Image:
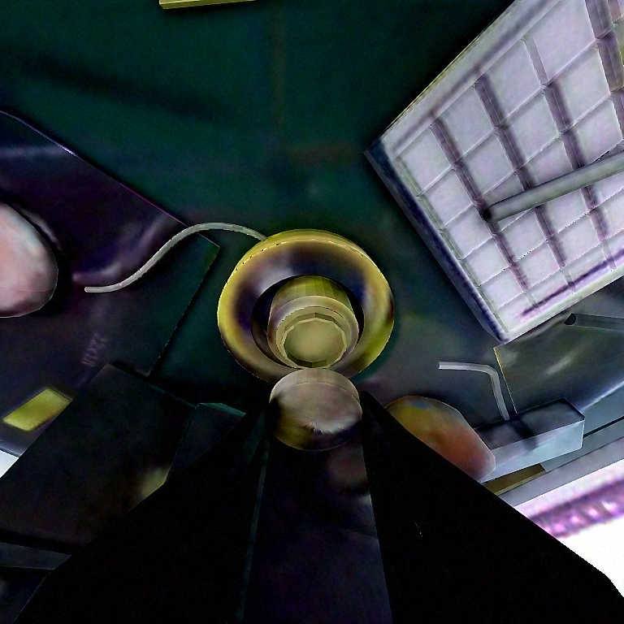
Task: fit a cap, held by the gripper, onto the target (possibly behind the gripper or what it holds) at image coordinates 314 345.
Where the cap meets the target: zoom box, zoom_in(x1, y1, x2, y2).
zoom_in(220, 290, 390, 460)
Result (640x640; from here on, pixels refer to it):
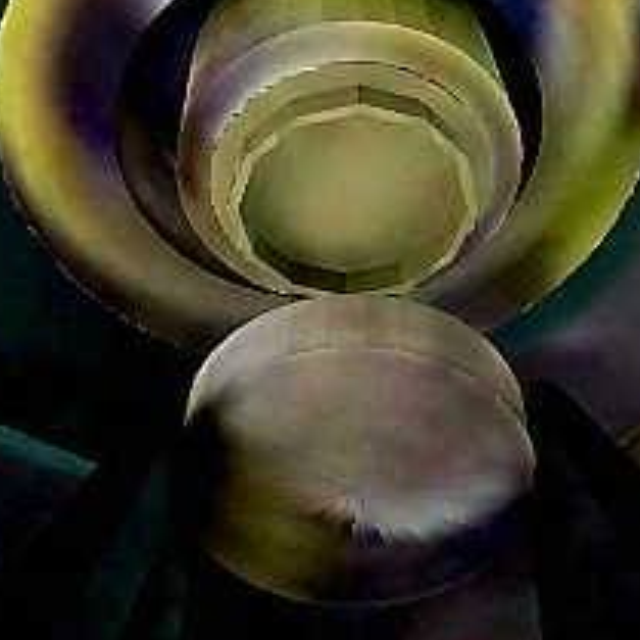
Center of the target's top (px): (354, 210)
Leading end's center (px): (355, 429)
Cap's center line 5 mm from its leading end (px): (355, 463)
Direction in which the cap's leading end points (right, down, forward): [0.00, -0.44, 0.90]
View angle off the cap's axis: 46°
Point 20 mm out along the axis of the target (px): (364, 315)
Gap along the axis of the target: 27.6 mm
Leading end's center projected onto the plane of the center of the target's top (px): (343, 270)
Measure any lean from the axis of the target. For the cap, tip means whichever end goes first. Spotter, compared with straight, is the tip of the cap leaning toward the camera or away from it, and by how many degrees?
Away from the camera, 5°
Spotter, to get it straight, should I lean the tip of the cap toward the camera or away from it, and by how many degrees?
Toward the camera, 5°
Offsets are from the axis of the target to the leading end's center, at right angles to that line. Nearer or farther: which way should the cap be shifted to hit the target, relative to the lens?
Nearer
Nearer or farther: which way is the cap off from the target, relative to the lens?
Farther
